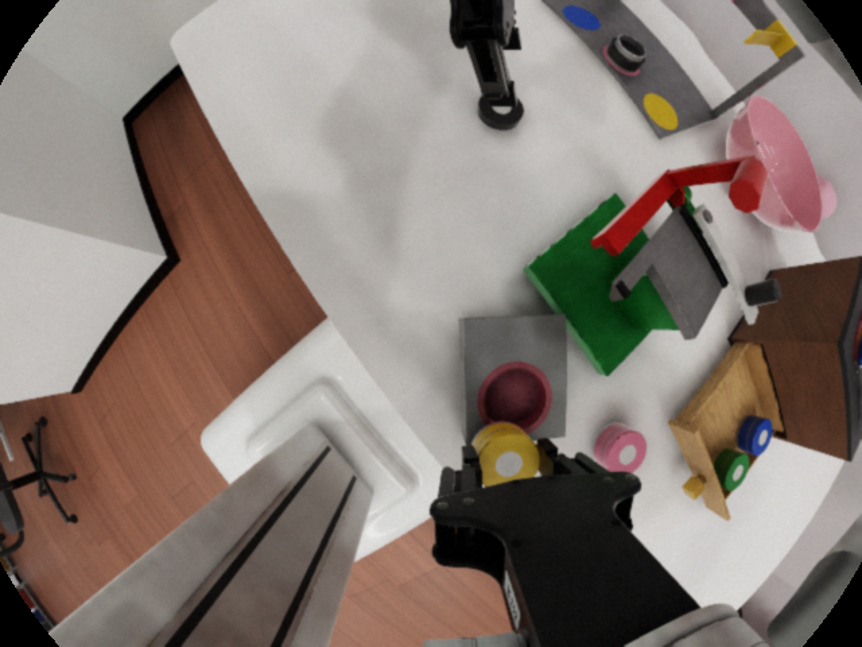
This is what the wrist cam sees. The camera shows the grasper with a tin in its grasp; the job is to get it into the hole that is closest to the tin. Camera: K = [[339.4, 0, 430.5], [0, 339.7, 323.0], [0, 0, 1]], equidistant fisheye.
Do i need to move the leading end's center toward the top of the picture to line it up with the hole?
yes
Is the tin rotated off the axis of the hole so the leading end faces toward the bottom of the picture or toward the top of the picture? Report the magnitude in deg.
0 deg
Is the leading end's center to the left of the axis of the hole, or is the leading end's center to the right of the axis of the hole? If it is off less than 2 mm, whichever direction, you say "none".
left
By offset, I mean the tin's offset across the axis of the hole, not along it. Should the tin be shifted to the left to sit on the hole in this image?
No
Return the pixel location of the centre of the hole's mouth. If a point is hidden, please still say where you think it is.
(515, 400)
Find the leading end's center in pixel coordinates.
(499, 448)
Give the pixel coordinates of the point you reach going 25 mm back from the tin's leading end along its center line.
(508, 463)
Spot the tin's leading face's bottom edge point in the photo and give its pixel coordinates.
(498, 474)
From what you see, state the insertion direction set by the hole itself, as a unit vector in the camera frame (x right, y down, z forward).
[-0.02, 0.00, 1.00]
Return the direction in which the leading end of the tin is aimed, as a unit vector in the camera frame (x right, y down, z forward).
[-0.01, 0.01, 1.00]
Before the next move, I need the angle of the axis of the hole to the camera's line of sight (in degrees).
20 deg
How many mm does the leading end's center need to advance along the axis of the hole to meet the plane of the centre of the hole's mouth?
Can't tell exactly from this far: probably 0 to 21 mm. A closer look would help.
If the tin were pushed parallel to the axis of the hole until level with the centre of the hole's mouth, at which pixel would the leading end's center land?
(498, 446)
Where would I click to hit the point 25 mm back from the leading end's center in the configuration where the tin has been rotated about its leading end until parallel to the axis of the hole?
(508, 463)
